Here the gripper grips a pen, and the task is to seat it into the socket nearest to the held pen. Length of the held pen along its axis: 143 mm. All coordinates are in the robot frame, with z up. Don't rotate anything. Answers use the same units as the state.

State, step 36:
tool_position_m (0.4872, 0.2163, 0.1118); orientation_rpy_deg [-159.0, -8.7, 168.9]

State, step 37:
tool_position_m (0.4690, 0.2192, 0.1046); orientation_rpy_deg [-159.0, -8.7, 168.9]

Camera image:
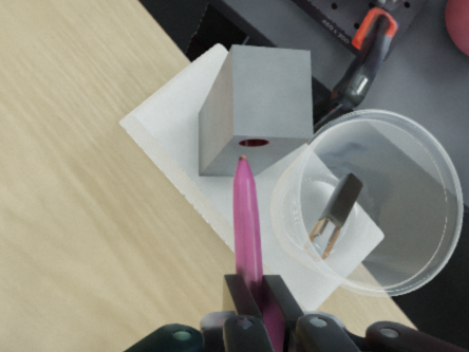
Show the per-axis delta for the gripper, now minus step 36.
(-0.0182, 0.0029, -0.0072)

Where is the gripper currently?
(0.4690, 0.2192, 0.1046)
